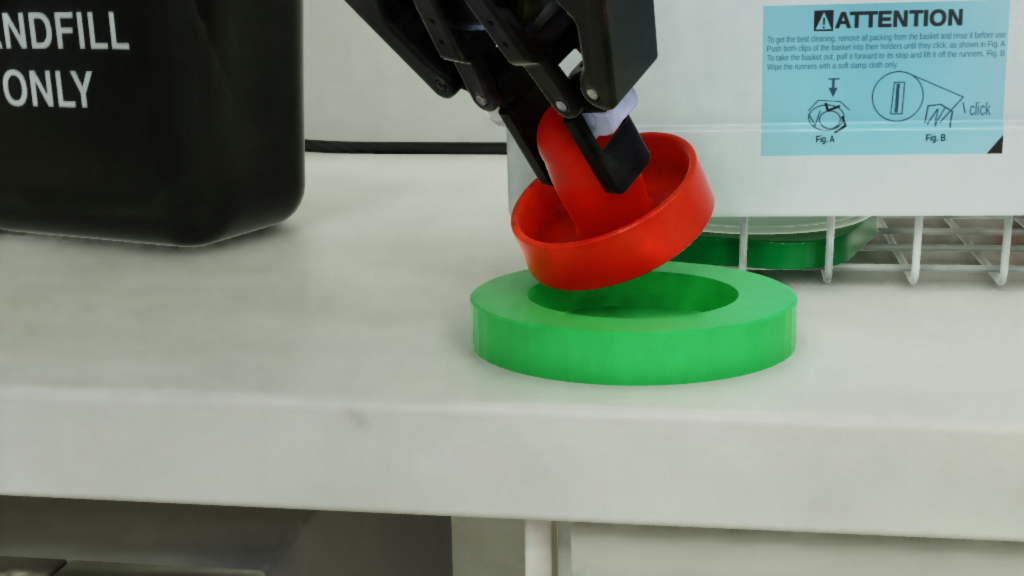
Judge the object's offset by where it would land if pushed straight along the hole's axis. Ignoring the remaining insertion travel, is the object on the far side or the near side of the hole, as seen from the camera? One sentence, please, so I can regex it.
It is on the far side.
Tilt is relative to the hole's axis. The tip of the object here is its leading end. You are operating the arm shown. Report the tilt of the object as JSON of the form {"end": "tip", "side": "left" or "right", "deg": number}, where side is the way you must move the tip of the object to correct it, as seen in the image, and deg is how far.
{"end": "tip", "side": "left", "deg": 20}
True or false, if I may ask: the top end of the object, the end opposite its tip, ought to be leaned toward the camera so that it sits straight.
False
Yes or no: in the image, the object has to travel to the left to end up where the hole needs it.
No
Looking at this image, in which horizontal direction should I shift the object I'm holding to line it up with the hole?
To the right.
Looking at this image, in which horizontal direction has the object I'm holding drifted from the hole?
To the left.
